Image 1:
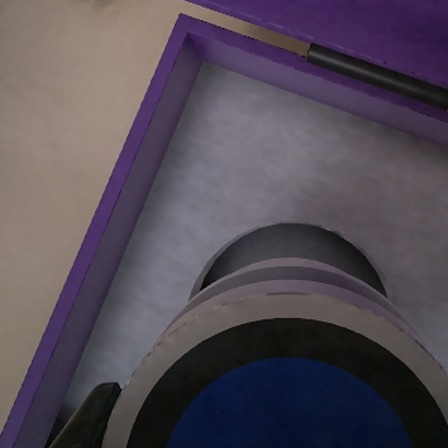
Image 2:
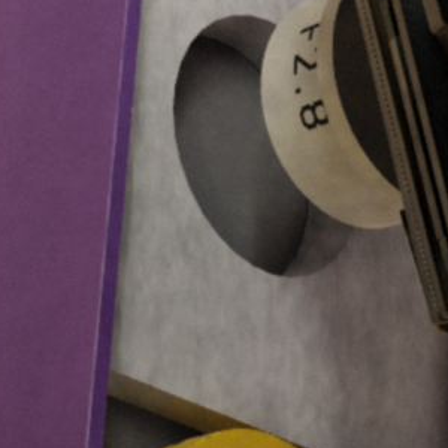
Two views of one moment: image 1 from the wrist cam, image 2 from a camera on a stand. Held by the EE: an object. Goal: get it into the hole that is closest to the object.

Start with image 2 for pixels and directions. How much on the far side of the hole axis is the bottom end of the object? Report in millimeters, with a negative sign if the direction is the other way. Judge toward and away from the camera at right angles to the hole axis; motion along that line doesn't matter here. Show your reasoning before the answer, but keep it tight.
Leading end at x=352, y=111, hole at x=269, y=144
Gap along the axis ≈ 27.4 mm
Pushed straight in, it lands at x=255, y=144
Its miss has a component of 13.3 px toward the camera
Scale that way ≈ 3.03 px/mm
Offset = 13.3 / 3.03 = 4.4 mm
Answer: -4.4
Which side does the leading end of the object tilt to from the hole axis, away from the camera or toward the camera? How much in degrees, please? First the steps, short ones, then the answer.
Leading end at x=352, y=111
10 mm back along its center line: x=385, y=99
If it were straight, that would be at x=390, y=98
The difference has a component of 4.0 px toward the camera
At about 3.02 px/mm, that's 4.0 / 3.02 = 1.3 mm
Its back end leans asin(1.3 / 10) = 7° that way, so its leading end points away from the camera
Answer: 7° away
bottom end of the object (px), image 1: x=289, y=370
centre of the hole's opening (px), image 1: x=291, y=330
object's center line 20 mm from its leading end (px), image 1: x=289, y=408
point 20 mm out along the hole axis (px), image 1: x=290, y=342
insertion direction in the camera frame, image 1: [0.05, 0.17, 0.98]
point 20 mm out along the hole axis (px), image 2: x=339, y=120
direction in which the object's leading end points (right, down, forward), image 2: [-0.55, 0.29, 0.78]
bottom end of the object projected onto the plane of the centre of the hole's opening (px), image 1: x=291, y=347
